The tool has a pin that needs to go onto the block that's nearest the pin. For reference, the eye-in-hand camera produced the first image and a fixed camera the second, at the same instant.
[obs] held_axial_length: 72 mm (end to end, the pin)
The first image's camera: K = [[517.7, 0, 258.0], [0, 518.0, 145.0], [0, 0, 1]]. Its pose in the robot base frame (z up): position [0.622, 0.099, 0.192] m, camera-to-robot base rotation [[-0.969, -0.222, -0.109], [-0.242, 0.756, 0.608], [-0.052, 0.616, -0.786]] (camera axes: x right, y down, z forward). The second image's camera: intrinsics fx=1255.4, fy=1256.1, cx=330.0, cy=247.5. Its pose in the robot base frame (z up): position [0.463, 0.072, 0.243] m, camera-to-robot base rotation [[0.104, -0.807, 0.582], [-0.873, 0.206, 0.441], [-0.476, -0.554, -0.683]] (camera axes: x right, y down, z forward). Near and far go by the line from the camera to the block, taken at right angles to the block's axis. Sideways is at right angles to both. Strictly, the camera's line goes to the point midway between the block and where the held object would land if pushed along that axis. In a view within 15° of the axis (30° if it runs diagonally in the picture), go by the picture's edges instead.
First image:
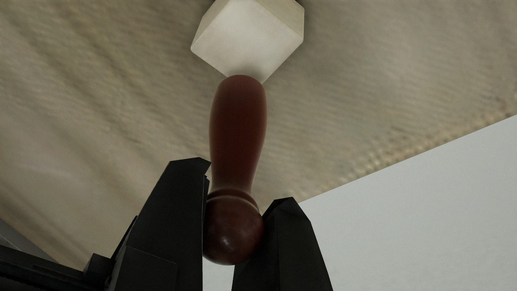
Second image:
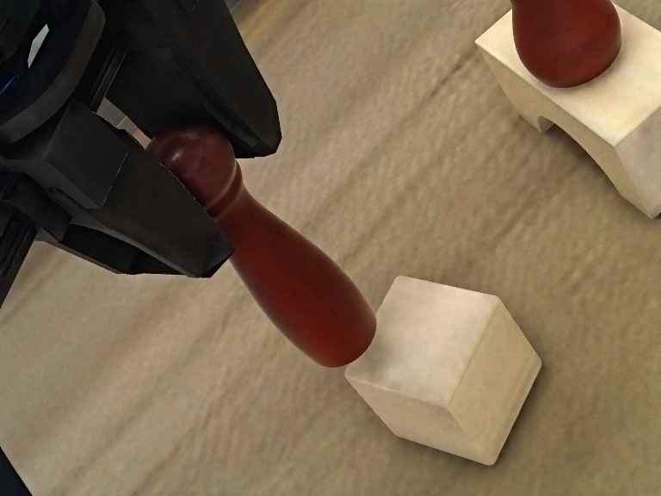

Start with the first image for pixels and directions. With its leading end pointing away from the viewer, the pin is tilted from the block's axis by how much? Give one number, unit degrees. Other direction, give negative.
1

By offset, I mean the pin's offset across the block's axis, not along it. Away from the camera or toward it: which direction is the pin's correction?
Toward the camera.

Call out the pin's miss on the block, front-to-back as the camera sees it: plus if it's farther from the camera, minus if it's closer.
+14.5 mm

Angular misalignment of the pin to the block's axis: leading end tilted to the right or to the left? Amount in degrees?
left, 1°

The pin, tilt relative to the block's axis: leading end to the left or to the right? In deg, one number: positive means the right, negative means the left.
-1

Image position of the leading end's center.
(240, 95)

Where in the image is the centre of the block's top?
(245, 46)

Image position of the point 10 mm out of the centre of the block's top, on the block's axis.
(243, 60)

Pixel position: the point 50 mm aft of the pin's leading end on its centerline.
(231, 193)

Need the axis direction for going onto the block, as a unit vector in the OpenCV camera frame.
[0.05, -0.62, 0.79]

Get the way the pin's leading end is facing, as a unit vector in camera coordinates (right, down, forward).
[0.03, -0.61, 0.79]

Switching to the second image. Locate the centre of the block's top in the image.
(418, 335)

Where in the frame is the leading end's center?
(342, 334)

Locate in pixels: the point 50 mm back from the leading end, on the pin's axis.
(225, 209)

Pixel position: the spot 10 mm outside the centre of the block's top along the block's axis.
(398, 312)

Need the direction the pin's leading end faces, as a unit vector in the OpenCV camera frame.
[0.47, 0.54, 0.70]

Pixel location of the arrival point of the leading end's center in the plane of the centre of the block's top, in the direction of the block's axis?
(361, 354)

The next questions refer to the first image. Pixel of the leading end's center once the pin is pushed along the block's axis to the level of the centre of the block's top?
(242, 82)
